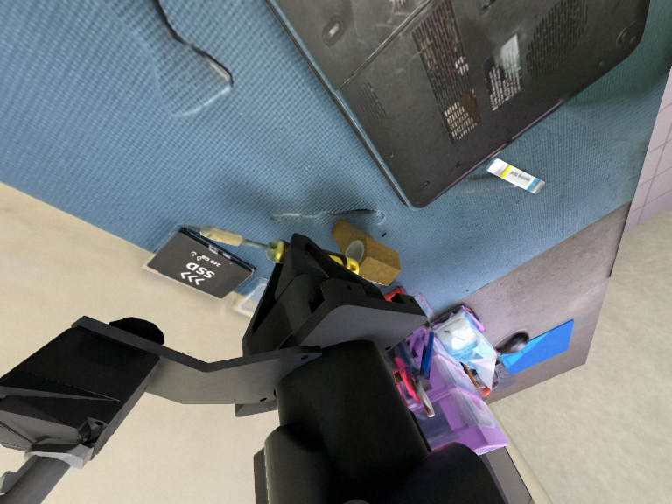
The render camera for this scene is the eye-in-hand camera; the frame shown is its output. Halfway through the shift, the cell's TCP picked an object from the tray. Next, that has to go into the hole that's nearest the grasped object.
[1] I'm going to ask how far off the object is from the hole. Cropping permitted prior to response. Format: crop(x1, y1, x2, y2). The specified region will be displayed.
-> crop(300, 220, 400, 320)
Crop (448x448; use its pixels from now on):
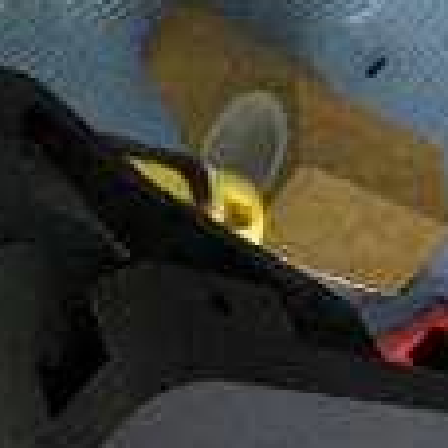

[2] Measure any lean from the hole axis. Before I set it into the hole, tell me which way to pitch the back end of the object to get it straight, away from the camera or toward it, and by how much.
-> Away from the camera by 6.1°

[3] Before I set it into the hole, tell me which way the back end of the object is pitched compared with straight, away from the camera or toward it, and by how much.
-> Toward the camera by 6.1°

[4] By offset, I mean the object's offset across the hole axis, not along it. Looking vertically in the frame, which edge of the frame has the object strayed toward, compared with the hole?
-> The bottom edge

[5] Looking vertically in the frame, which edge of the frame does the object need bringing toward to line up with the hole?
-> The top edge

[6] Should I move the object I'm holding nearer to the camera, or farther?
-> I should move it farther.

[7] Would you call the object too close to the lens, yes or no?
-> Yes

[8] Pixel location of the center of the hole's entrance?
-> (240, 154)

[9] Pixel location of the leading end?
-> (246, 228)

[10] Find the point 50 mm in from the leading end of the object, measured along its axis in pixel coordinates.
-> (53, 180)

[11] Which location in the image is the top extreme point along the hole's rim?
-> (261, 101)

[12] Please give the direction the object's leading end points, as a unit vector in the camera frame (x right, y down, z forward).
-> [0.78, 0.23, 0.58]

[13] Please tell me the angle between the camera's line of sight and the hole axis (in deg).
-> 55.9°

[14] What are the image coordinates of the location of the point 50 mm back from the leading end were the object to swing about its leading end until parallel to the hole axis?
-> (49, 155)

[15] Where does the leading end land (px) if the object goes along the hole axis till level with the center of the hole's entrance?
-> (255, 231)

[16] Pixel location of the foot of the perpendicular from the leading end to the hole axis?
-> (231, 151)

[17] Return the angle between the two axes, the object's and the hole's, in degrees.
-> 7.6°
